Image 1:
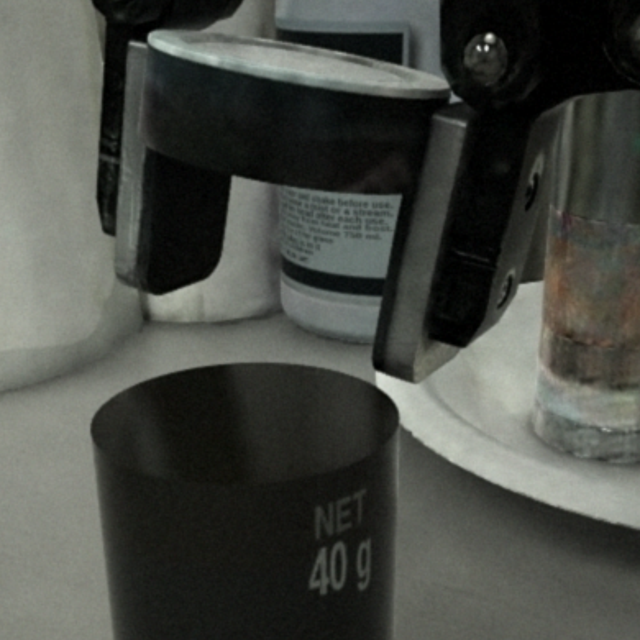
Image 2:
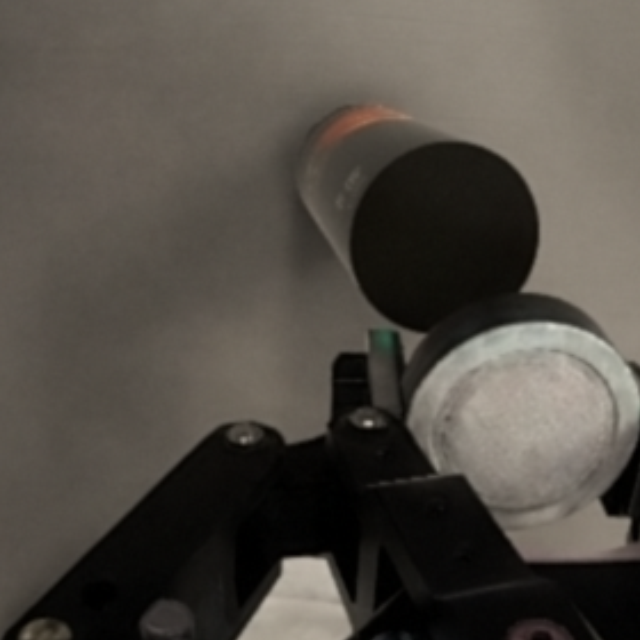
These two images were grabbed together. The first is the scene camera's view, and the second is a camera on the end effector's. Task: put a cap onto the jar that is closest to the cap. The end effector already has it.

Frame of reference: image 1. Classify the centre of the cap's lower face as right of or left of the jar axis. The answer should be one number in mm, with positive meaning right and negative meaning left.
6.5
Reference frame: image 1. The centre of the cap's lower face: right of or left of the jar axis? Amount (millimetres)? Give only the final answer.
Right, 6.5 mm
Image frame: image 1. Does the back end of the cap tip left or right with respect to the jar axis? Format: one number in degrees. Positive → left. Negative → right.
-10.4
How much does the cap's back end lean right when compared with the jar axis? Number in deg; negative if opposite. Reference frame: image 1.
10.4
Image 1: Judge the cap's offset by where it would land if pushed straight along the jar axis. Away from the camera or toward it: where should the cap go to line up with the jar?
Toward it
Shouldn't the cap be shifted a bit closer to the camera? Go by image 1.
Yes
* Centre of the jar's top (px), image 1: [245, 415]
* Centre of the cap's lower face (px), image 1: [286, 156]
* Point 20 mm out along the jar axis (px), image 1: [239, 265]
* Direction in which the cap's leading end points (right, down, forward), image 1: [-0.16, 0.89, 0.42]
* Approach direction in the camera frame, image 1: [0.02, 0.90, 0.43]
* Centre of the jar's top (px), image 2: [447, 240]
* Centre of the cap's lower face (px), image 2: [511, 397]
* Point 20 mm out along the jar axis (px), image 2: [480, 268]
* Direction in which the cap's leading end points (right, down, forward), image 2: [0.03, -0.40, 0.92]
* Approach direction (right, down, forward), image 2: [-0.13, -0.32, 0.94]
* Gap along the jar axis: 29.4 mm
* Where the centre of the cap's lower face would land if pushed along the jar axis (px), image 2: [461, 338]
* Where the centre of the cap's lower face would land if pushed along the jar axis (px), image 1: [290, 359]
